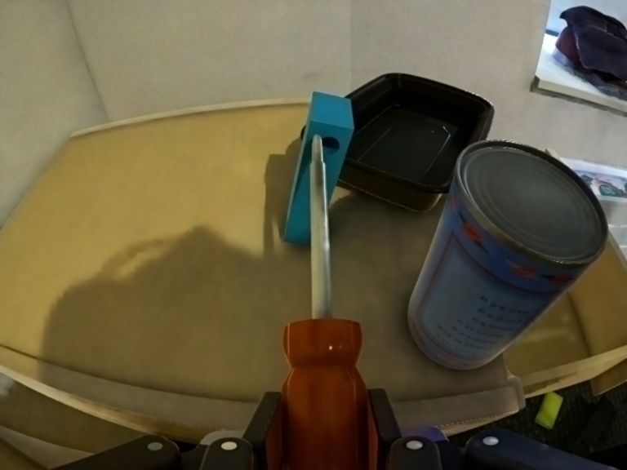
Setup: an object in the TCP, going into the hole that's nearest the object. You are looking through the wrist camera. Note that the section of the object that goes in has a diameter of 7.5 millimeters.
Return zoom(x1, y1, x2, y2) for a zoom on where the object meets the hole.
zoom(280, 70, 380, 170)
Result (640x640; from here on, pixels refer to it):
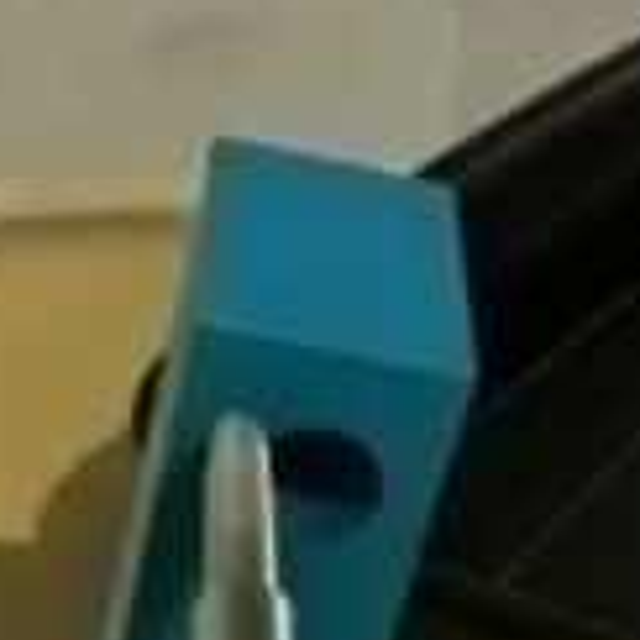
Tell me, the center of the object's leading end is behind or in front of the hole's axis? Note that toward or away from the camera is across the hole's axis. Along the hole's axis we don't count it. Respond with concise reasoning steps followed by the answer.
Leading end at (235, 414), hole at (314, 486)
Gap along the axis ≈ 3.8 mm
Pushed straight in, it lands at (236, 392)
Its miss has a component of 92.0 px toward the viewer
Scale that way ≈ 9.89 px/mm
Offset = 92.0 / 9.89 = 9.3 mm
So: In front
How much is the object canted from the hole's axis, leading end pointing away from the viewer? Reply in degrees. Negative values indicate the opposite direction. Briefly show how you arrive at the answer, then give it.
If it were straight, the object would be seen about 31° from end-on
It's seen about 43° from end-on
Its back end leans 43 - 31 = 12° away from the viewer, so its leading end points toward the viewer
So: -12
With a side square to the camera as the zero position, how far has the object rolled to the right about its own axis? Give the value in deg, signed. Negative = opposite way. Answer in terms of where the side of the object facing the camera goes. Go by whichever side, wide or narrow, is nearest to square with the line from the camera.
8
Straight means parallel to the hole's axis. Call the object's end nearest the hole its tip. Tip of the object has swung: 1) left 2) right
1
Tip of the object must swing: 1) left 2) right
2
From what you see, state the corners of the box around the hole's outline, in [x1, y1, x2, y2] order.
[246, 428, 383, 542]
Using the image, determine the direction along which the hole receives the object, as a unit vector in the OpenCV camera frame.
[0.04, -0.75, 0.66]
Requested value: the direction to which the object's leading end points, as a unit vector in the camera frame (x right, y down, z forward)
[-0.02, -0.87, 0.49]
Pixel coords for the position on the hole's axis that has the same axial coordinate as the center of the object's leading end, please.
(314, 510)
